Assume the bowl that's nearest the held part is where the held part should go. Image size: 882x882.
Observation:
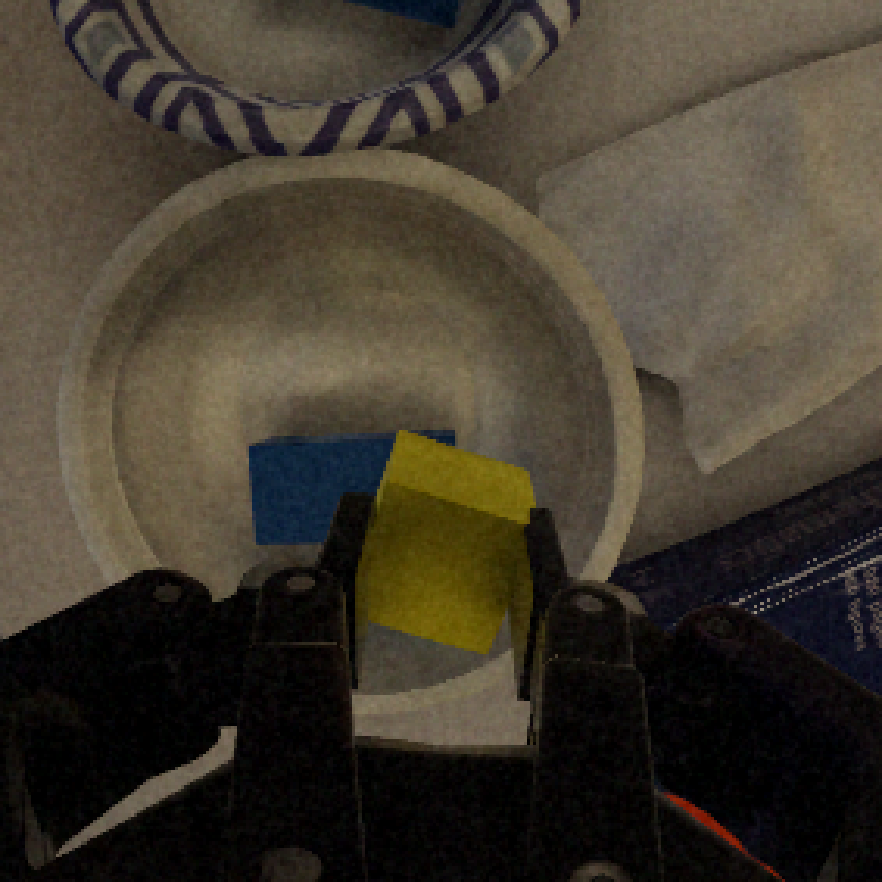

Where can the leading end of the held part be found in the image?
[442, 508]
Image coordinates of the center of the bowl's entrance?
[337, 463]
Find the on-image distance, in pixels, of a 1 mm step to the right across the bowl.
4.0
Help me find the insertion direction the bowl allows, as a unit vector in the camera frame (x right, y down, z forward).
[0.01, -0.25, 0.97]
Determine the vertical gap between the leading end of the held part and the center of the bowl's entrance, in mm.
23.2 mm
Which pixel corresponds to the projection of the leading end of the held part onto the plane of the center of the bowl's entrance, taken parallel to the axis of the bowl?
[442, 474]
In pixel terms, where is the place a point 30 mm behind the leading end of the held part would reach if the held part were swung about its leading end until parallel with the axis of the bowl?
[442, 567]
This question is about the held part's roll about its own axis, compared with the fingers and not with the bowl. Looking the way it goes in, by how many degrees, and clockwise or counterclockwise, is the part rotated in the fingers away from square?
It's rotated 15° clockwise away from square.
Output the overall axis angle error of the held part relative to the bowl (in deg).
2°
